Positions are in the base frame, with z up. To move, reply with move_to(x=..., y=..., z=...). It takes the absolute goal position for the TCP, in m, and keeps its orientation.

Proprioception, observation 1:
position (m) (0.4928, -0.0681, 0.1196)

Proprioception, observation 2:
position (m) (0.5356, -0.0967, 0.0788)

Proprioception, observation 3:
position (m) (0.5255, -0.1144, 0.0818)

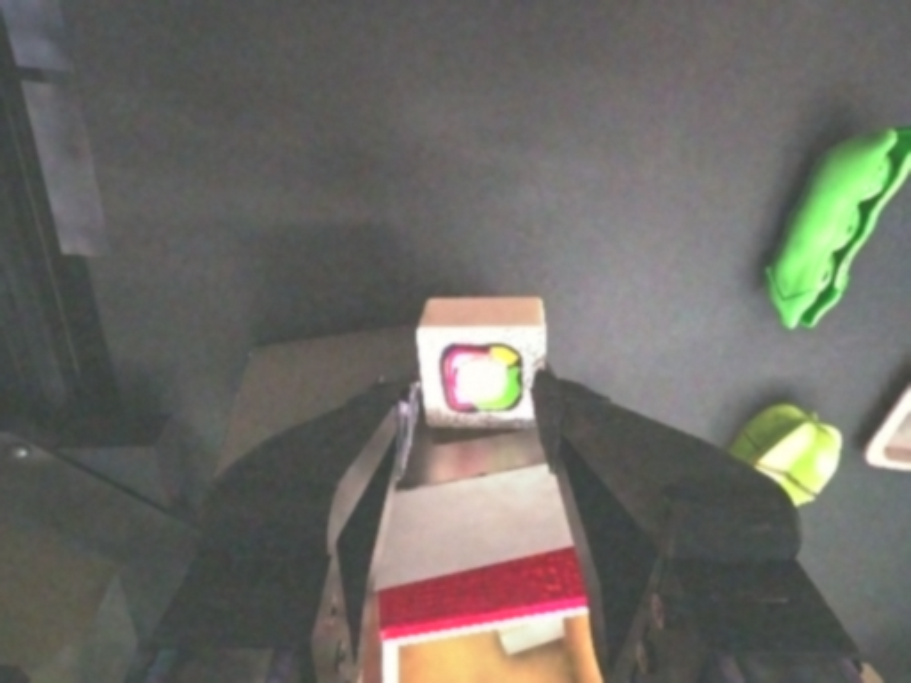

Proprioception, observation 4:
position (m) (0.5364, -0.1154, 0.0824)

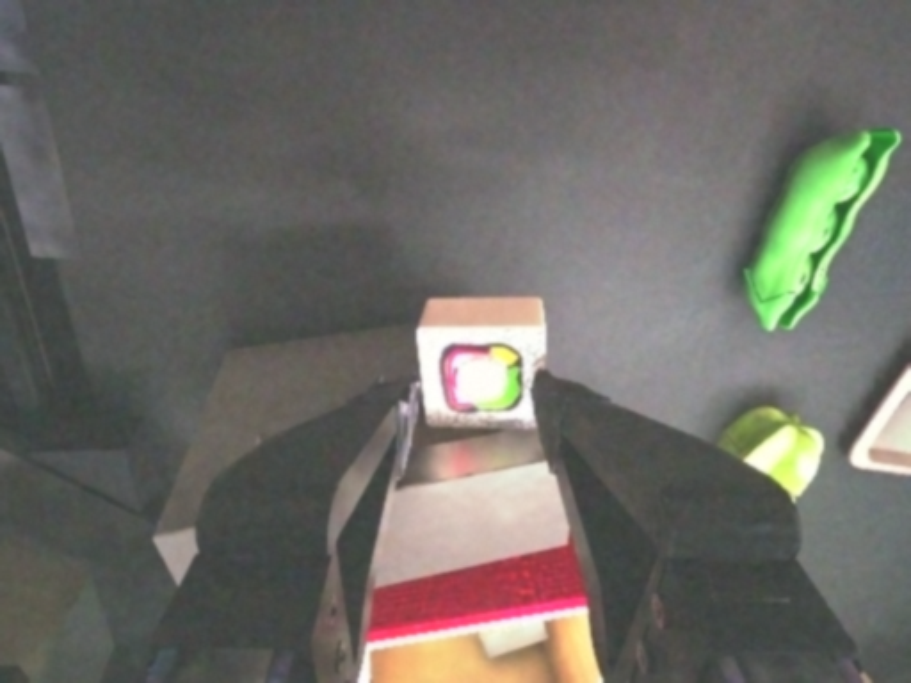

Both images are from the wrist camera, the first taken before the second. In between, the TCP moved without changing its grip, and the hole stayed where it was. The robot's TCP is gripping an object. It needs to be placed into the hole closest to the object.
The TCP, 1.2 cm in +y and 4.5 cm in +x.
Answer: move_to(x=0.5814, y=-0.1034, z=0.0824)
